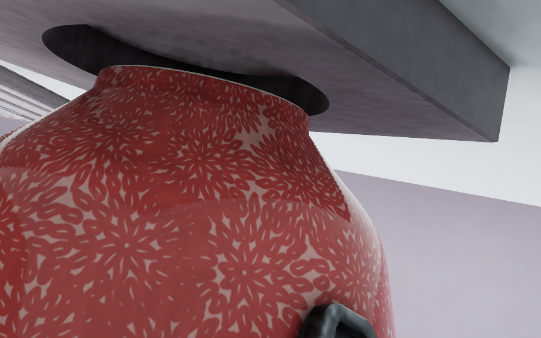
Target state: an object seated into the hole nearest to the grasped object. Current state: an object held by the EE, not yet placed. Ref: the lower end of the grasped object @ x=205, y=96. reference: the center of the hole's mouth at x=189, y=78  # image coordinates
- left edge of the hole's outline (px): x=44, y=44
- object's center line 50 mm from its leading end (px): x=164, y=296
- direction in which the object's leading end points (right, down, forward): [0.19, -0.98, 0.10]
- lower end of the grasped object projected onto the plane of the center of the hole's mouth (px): x=209, y=79
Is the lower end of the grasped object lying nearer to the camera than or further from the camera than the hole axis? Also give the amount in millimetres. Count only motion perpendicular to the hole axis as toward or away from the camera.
nearer, 4.9 mm
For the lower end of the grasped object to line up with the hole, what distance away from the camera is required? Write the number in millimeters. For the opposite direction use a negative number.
4.9
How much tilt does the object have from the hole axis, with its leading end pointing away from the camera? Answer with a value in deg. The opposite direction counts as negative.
-1
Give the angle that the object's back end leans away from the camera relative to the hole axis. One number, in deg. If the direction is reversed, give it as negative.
1
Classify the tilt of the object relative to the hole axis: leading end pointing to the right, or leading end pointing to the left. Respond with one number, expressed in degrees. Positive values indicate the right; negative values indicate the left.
-1
